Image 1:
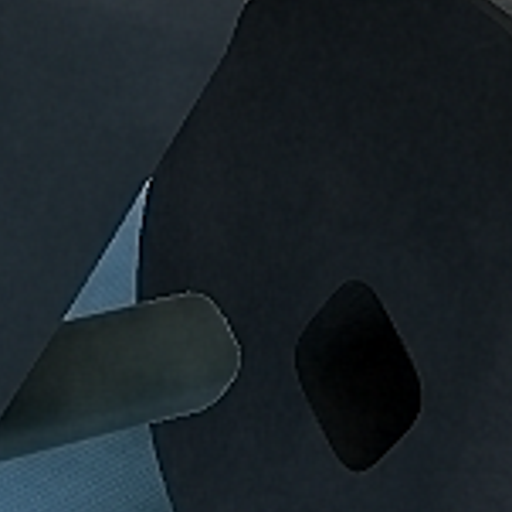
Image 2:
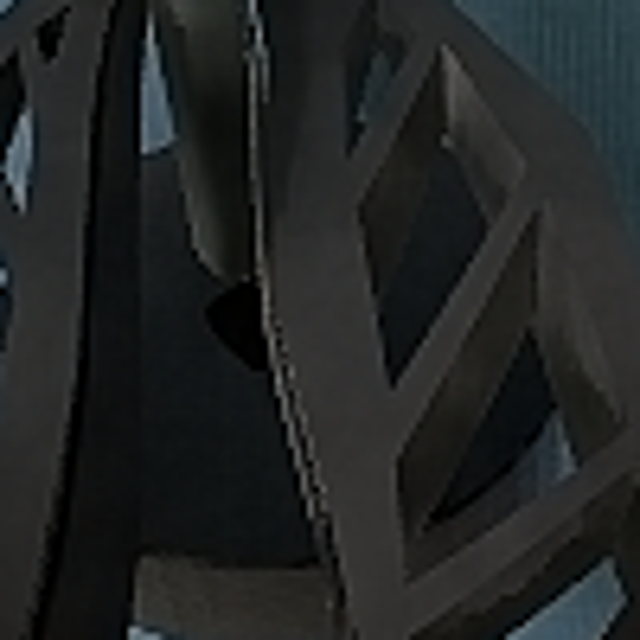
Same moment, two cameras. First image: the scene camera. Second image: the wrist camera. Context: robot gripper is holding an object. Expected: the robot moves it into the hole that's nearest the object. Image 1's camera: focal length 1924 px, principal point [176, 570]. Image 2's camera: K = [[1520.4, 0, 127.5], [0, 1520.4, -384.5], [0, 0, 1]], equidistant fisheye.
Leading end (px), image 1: [212, 347]
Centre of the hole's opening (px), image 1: [355, 377]
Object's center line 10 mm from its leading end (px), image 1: [90, 377]
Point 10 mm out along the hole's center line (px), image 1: [245, 398]
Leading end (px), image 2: [243, 257]
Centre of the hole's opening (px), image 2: [276, 315]
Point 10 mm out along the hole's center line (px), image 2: [266, 248]
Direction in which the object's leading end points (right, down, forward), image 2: [0.17, 0.92, 0.35]
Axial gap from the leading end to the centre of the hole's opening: 13.6 mm
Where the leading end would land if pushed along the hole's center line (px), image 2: [258, 349]
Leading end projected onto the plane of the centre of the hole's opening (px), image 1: [366, 320]

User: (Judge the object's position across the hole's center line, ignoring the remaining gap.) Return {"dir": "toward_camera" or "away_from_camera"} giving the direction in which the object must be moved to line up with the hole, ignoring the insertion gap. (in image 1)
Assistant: {"dir": "away_from_camera"}

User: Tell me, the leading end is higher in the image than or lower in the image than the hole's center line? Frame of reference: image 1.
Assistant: Higher

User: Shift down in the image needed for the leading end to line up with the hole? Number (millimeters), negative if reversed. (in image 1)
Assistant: +3.8

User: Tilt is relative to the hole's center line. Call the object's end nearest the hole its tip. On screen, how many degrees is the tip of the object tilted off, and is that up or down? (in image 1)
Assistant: 3°, up

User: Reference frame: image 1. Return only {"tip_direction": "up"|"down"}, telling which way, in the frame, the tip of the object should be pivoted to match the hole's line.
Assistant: {"tip_direction": "down"}

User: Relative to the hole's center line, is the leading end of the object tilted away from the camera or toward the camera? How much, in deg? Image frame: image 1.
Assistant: Away, 1°

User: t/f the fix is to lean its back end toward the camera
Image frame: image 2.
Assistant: true

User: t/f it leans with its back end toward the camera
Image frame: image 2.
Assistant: false
